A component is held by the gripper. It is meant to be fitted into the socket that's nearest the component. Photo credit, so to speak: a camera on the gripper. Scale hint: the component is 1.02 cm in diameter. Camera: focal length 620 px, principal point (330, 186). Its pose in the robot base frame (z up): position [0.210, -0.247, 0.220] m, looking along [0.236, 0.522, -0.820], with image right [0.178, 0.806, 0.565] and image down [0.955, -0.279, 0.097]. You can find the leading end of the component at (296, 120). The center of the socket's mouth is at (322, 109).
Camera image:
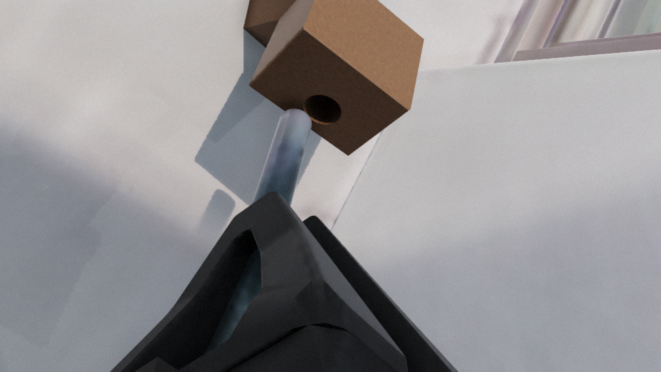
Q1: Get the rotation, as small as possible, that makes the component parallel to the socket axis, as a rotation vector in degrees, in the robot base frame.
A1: [5, 4, 1]
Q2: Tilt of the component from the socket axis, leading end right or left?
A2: Left
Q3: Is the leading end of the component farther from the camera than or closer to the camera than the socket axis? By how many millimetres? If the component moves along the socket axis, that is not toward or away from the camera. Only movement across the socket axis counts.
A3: 5.7 mm farther
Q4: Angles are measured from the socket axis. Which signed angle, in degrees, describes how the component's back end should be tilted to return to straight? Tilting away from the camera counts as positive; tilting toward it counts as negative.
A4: +6°
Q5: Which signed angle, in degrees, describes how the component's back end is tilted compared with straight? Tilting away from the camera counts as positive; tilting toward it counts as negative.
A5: -6°
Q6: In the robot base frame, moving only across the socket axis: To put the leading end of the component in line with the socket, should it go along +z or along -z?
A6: +z
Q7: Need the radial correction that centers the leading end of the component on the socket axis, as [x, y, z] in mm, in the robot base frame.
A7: [-0.7, 4.5, 7.4]
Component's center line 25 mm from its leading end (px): (280, 173)
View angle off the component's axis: 40 degrees
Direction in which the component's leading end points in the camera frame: [0.14, -0.69, 0.71]
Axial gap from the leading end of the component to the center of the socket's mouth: 2.4 mm
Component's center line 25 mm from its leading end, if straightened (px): (275, 178)
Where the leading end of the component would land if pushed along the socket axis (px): (298, 115)
